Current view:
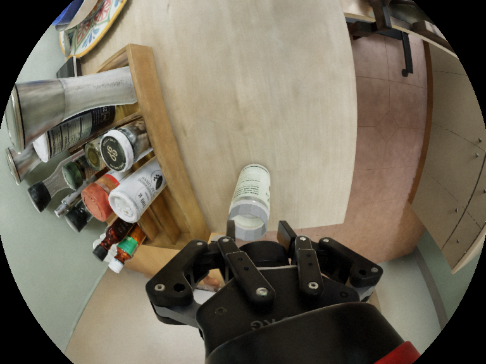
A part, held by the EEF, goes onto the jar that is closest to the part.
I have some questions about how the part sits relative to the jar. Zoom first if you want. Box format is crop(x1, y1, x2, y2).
crop(200, 190, 320, 310)
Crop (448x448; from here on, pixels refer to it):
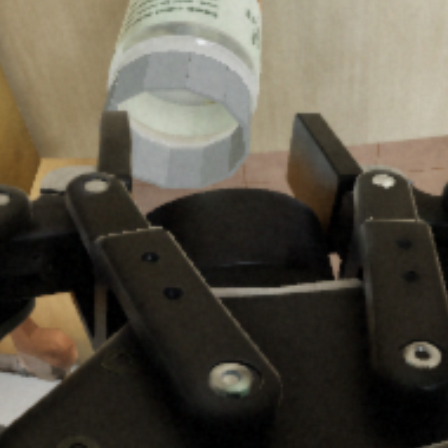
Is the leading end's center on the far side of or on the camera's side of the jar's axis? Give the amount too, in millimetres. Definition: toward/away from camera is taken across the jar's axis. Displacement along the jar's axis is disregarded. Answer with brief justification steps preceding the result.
Leading end at (221, 250), jar at (174, 141)
Gap along the axis ≈ 36.4 mm
Pushed straight on, it lands at (229, 141)
Its miss has a component of 5.9 px towards the camera
Scale that way ≈ 2.42 px/mm
Offset = 5.9 / 2.42 = 2.4 mm
Answer: 2.4 mm to the camera's side
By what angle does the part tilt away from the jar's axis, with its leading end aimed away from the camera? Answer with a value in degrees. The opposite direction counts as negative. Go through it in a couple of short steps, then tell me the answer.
Leading end at (221, 250)
10 mm back along its center line: (226, 286)
If it were straight, that would be at (218, 286)
The difference has a component of 0.5 px towards the camera
At about 2.15 px/mm, that's 0.5 / 2.15 = 0.2 mm
Its back end leans asin(0.2 / 10) = 1° that way, so its leading end points away from the camera
Answer: 1
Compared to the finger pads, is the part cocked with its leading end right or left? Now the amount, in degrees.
0 deg
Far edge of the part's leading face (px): (212, 300)
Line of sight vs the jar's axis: 48 deg
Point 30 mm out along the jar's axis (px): (161, 228)
